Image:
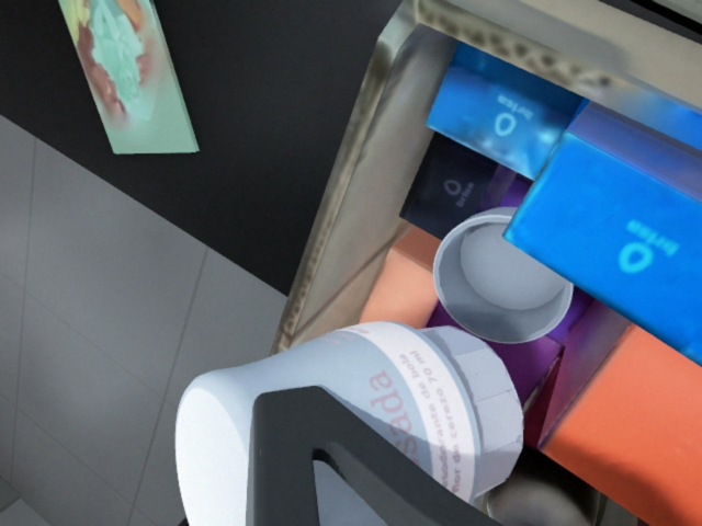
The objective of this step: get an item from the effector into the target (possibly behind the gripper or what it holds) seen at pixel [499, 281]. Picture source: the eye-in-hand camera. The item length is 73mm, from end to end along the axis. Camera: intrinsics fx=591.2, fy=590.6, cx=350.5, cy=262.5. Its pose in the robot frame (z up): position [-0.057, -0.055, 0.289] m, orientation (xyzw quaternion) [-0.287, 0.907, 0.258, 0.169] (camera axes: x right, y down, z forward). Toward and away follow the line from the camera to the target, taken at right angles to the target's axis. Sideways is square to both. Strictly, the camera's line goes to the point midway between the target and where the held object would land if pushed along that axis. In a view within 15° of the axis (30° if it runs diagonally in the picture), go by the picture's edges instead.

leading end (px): (455, 406)
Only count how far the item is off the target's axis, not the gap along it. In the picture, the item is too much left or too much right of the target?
Too much right
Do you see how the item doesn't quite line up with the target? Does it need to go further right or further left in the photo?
It needs to go further left.
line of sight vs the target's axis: 28°
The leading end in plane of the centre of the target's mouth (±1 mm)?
no
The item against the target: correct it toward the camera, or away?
toward the camera
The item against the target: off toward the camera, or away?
away
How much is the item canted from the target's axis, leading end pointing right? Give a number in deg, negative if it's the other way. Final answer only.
29
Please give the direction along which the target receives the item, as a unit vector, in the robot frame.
[0.00, 0.00, -1.00]
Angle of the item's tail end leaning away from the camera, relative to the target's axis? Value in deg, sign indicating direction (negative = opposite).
-1
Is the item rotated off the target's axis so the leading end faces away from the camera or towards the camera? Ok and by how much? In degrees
1° away
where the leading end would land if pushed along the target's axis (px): (515, 296)
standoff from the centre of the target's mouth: 73.9 mm
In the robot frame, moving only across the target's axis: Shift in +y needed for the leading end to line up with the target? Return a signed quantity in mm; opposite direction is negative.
-0.7
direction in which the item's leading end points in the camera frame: [0.79, -0.08, 0.60]
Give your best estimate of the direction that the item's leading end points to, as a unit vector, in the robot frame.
[-0.48, -0.06, -0.88]
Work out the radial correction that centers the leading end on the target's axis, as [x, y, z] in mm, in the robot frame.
[8.4, -0.7, 0.0]
